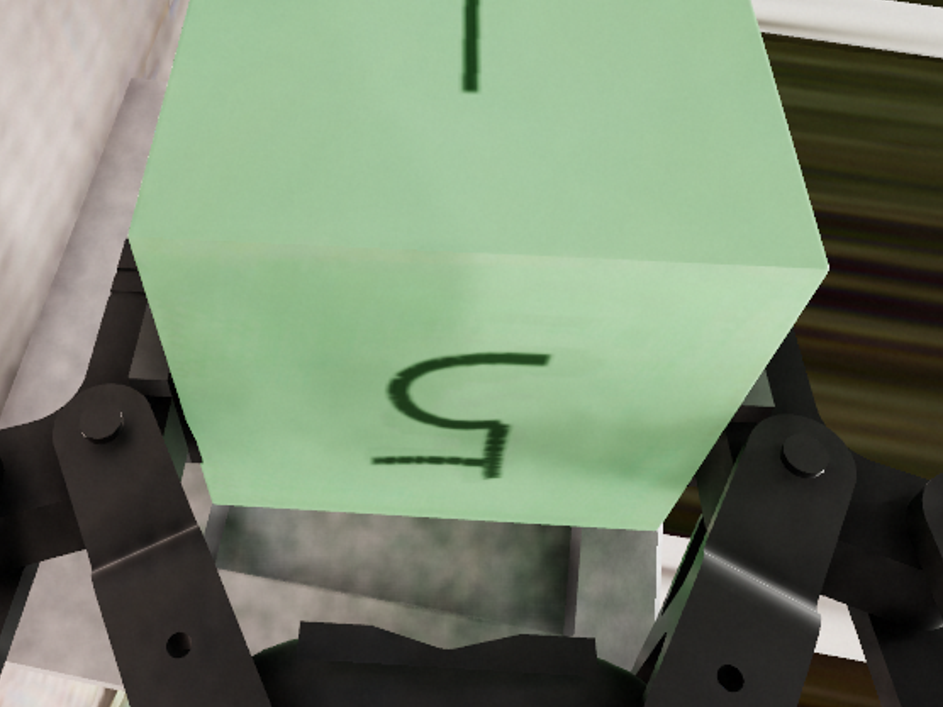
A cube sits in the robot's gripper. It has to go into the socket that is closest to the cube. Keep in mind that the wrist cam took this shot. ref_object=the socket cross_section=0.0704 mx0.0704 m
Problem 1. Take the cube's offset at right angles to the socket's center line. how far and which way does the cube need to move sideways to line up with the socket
4 mm left

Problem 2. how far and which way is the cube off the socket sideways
4 mm right

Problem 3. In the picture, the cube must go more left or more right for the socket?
More left

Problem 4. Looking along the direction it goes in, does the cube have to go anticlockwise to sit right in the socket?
No

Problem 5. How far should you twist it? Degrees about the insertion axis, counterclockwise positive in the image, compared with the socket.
-7

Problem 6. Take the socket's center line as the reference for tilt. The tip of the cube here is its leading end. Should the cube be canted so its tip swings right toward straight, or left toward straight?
Right

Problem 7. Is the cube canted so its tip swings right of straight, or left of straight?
Left

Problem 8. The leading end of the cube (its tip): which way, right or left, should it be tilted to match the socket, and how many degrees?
Right, 2°

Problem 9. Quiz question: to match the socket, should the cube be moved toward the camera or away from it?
Toward it

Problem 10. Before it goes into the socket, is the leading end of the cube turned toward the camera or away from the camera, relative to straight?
toward
